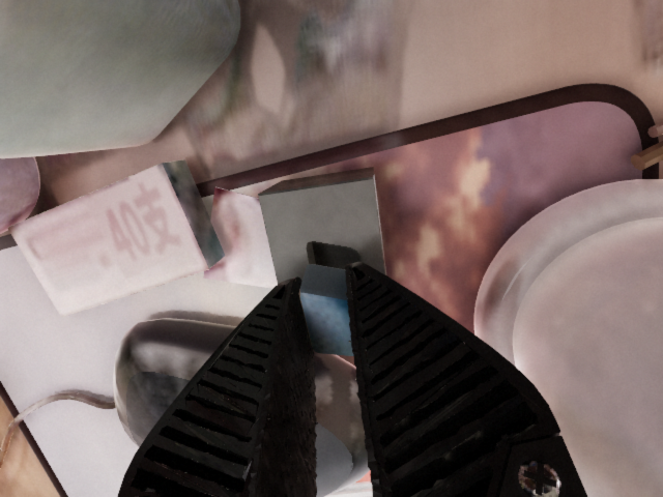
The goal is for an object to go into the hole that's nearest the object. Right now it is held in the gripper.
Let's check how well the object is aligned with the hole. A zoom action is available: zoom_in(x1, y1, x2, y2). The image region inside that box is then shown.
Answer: zoom_in(280, 220, 420, 360)
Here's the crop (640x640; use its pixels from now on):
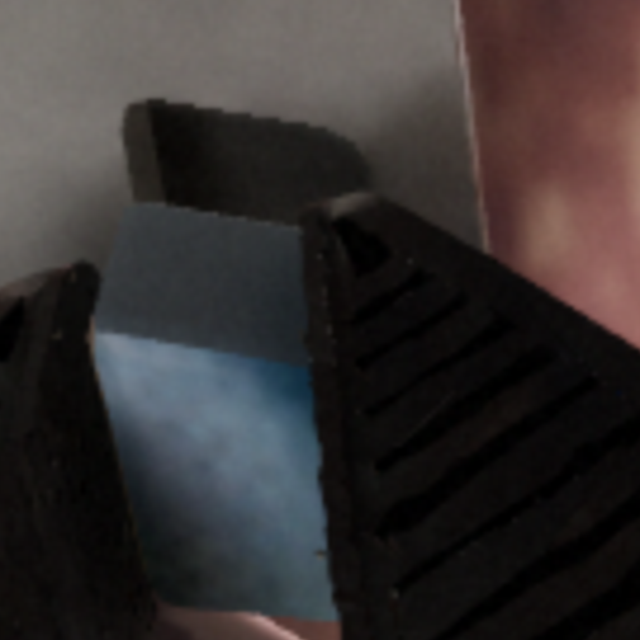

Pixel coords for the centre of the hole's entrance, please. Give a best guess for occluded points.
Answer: (268, 263)

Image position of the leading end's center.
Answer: (253, 331)

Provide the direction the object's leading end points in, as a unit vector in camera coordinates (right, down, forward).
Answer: [0.08, -0.41, 0.91]

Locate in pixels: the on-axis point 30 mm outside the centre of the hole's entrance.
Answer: (214, 491)

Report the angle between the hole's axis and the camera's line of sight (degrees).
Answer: 23

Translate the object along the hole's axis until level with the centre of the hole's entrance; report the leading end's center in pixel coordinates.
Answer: (269, 263)

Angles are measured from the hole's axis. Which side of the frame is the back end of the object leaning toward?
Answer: Right

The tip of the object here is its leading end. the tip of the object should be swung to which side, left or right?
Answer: right

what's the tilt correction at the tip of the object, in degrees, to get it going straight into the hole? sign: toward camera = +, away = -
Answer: -6°

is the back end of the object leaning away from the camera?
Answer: yes
